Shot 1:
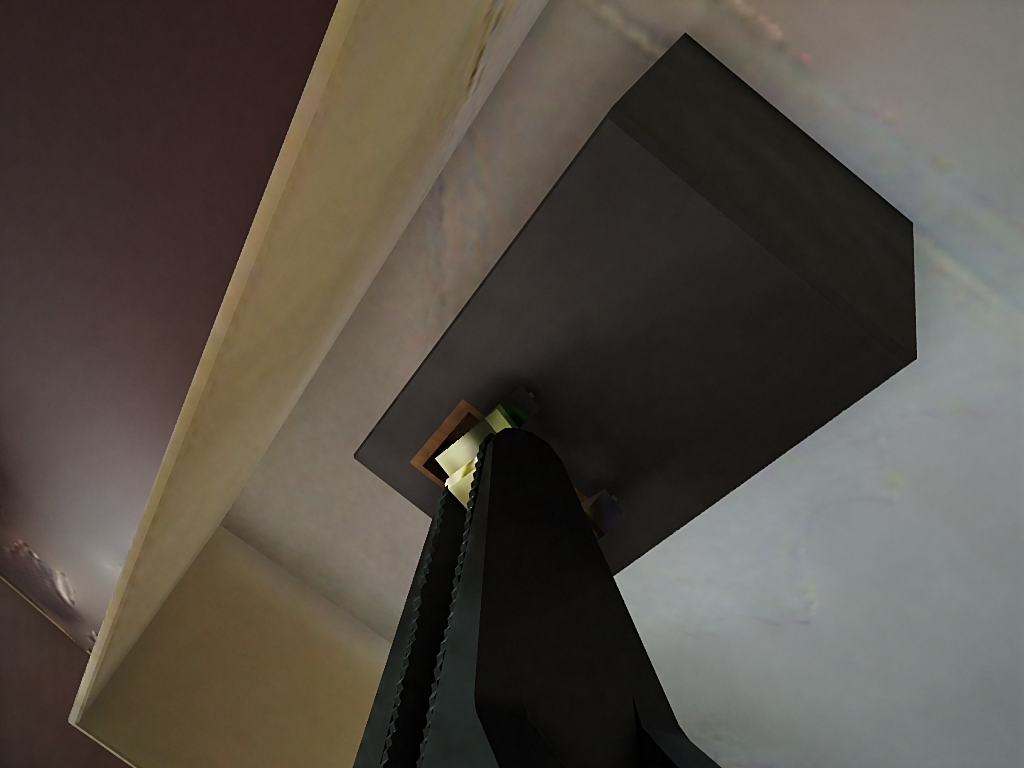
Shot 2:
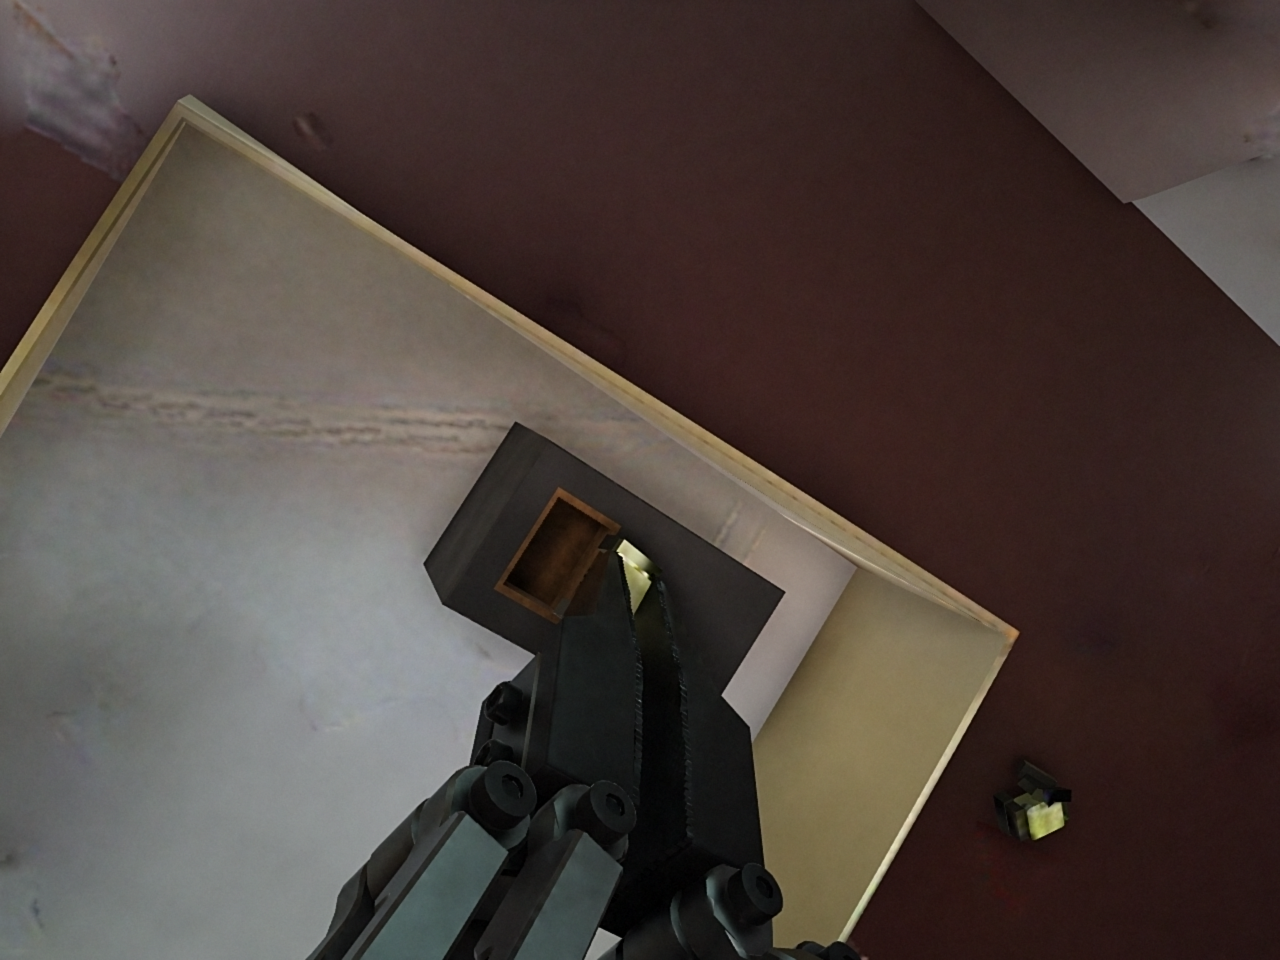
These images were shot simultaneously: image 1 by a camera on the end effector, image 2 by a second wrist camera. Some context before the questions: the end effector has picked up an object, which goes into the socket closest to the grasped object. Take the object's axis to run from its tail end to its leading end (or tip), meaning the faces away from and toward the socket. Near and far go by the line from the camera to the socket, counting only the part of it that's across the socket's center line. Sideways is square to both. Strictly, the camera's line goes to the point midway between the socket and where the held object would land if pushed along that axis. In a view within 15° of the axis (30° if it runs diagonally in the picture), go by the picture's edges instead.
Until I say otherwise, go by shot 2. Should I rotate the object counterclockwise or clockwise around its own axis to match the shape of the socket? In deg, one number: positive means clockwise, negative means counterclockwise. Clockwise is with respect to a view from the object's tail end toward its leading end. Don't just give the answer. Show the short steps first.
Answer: Across its leading end, its midline runs from (575, 623) to (621, 556)
Matched to the socket, that would run from (578, 625) to (617, 553)
So it's rolled about 7° clockwise
Final answer: -7
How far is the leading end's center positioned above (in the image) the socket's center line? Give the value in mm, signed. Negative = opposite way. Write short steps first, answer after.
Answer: Leading end at (598, 589), socket at (558, 557)
Gap along the axis ≈ 1.6 mm
Pushed straight in, it lands at (595, 586)
Its miss has a component of 33.0 px down in the image
Scale that way ≈ 5.55 px/mm
Offset = 33.0 / 5.55 = 5.9 mm
Final answer: -5.9
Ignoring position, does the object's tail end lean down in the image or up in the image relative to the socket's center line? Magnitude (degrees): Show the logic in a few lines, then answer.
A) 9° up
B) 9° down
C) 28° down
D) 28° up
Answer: Leading end at (598, 589)
10 mm back along its center line: (621, 594)
If it were straight, that would be at (614, 605)
The difference has a component of 9.2 px up in the image
At about 5.83 px/mm, that's 9.2 / 5.83 = 1.6 mm
Its tail end leans asin(1.6 / 10) = 9° that way, so its leading end points down in the image
Final answer: A
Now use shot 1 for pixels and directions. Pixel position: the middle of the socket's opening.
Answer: (504, 487)
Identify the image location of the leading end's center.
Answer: (549, 462)
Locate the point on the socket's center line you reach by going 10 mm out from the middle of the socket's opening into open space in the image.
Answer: (469, 546)
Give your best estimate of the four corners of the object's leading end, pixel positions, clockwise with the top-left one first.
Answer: (485, 428), (531, 391), (617, 498), (566, 529)
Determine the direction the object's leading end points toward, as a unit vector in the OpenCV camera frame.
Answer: [0.51, -0.39, 0.77]
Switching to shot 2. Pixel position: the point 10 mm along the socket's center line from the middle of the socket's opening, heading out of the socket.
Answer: (573, 571)
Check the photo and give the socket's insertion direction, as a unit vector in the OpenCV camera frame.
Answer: [-0.31, -0.16, 0.94]
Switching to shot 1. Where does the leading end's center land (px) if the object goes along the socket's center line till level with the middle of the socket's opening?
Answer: (553, 453)
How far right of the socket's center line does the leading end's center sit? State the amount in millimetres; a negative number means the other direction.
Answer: 2.9
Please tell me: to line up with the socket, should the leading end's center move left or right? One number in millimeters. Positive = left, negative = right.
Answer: 2.9
